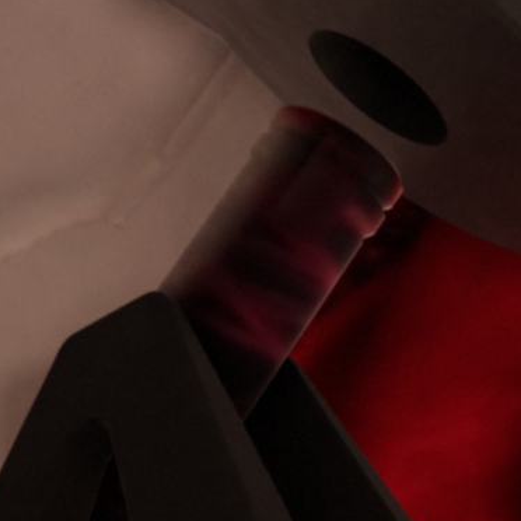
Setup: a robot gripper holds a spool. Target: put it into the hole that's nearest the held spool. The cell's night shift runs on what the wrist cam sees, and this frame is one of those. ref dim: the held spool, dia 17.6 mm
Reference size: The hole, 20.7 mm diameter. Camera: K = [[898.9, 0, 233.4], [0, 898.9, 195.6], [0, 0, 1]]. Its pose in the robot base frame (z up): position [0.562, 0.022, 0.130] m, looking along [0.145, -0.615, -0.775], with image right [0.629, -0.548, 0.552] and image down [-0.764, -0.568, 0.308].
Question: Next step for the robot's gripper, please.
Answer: Tilt the spool's rear end 5 deg left, pivoting on its leading end. Move the spool 0.0011 m left and 0.0012 m away from the camera. Then slide it straight in.
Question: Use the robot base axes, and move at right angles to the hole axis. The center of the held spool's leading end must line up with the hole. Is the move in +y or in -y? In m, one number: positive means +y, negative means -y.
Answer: 0.0001
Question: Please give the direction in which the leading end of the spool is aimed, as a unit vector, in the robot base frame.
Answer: [1.00, 0.07, -0.04]
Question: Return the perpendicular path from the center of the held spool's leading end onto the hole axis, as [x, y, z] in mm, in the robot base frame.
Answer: [0.0, 0.1, -1.6]
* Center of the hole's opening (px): (376, 89)
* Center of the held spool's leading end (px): (343, 144)
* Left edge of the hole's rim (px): (309, 36)
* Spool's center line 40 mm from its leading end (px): (148, 430)
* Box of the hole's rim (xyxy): [308, 30, 447, 145]
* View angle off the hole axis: 71 deg
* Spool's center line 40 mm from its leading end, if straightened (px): (125, 413)
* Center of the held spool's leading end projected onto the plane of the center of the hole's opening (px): (385, 92)
